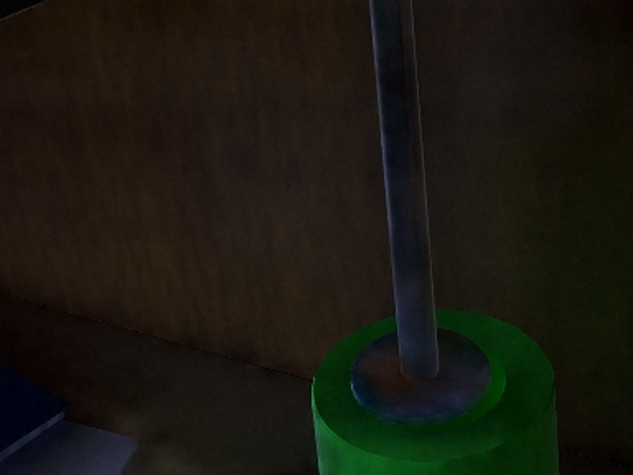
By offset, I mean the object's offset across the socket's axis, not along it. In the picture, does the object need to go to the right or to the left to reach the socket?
It needs to go to the right.

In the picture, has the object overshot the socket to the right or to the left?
It has overshot to the left.

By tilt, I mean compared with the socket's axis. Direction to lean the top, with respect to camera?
Away from the camera.

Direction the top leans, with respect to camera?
Toward the camera.

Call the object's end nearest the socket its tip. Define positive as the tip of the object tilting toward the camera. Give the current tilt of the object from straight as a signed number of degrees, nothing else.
-1.6

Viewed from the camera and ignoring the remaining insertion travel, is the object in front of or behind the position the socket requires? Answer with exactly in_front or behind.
in_front

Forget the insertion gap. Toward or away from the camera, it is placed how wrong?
Too much toward the camera

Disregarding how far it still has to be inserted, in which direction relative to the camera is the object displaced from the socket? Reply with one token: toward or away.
toward
